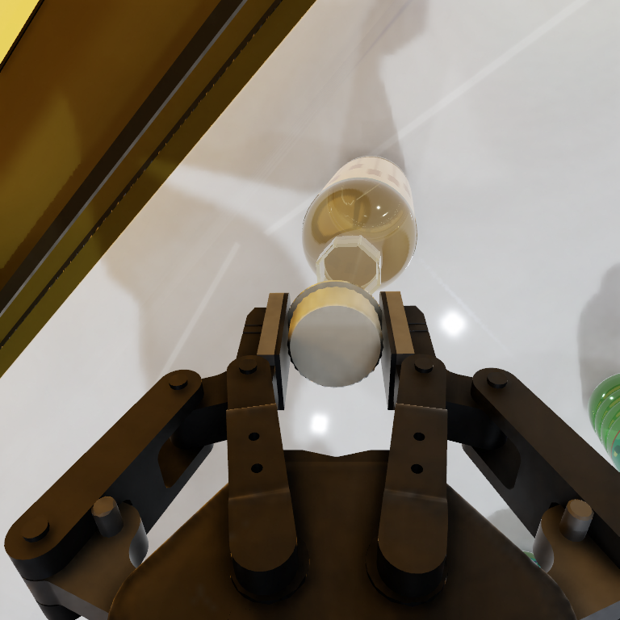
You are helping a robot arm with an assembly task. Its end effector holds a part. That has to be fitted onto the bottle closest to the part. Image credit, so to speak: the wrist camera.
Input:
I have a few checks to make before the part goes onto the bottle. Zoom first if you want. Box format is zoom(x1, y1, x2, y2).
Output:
zoom(210, 190, 450, 430)
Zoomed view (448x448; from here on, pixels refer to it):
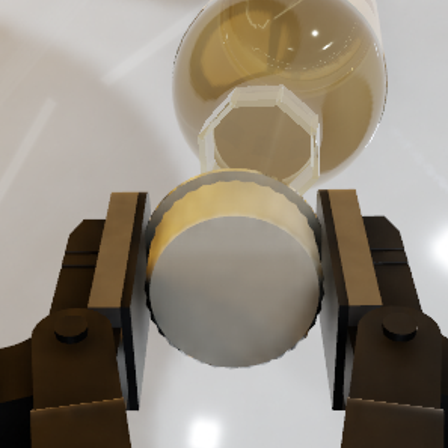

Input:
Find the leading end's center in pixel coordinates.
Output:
[233, 254]

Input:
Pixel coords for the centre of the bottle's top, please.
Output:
[258, 157]

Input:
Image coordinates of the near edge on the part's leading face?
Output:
[256, 170]

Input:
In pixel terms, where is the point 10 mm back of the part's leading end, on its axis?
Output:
[233, 278]

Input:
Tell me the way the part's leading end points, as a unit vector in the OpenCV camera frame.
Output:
[0.04, -0.38, 0.92]

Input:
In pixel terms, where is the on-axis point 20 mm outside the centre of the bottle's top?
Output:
[248, 189]

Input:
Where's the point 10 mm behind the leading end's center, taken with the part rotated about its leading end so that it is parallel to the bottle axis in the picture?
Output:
[227, 277]

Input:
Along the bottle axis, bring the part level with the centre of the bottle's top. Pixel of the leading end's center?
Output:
[250, 194]

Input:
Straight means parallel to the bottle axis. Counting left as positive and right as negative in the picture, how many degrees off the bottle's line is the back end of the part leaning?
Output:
-7°

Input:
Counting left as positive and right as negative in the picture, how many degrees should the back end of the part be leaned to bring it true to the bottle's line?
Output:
7°

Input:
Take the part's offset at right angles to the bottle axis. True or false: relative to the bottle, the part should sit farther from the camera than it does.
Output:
False

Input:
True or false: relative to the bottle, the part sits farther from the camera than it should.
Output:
True

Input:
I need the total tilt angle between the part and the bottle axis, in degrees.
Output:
7
